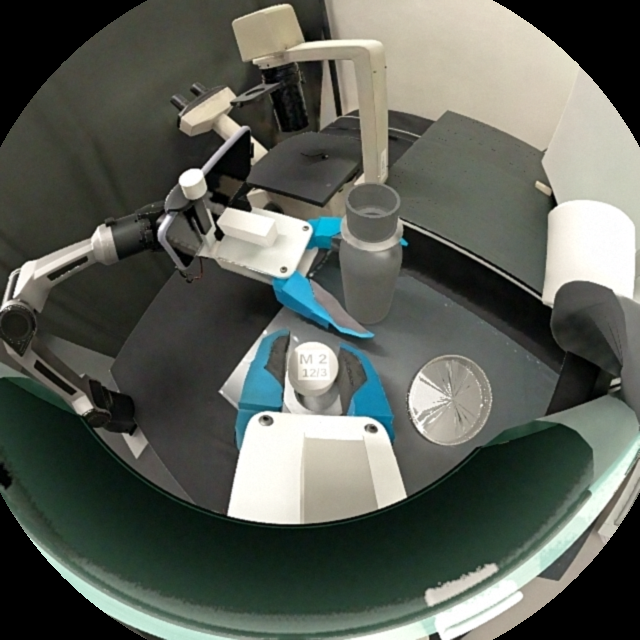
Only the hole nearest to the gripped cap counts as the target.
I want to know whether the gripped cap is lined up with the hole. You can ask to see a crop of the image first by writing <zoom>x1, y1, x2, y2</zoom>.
<zoom>270, 310, 370, 410</zoom>
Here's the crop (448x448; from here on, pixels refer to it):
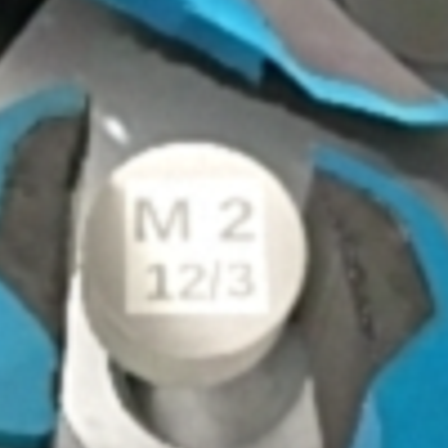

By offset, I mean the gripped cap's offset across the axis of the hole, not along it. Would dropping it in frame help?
Yes

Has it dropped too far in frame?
No

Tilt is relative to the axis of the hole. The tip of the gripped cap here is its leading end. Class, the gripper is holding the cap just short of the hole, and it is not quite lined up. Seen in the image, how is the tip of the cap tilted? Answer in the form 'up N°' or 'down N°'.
down 5°

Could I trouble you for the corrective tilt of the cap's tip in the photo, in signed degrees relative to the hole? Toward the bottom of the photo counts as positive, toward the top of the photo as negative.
-5°
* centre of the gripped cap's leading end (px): [185, 284]
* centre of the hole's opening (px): [207, 350]
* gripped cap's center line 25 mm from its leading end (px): [194, 249]
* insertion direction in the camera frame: [0.14, 0.36, 0.92]
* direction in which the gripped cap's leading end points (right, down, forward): [-0.09, 0.44, 0.89]

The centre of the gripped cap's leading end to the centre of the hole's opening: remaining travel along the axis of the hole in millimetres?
Unclear from nearly end-on: probably 9 to 34 mm. A side view would help.
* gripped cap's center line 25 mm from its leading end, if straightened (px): [160, 262]
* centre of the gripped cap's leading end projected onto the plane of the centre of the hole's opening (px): [201, 298]
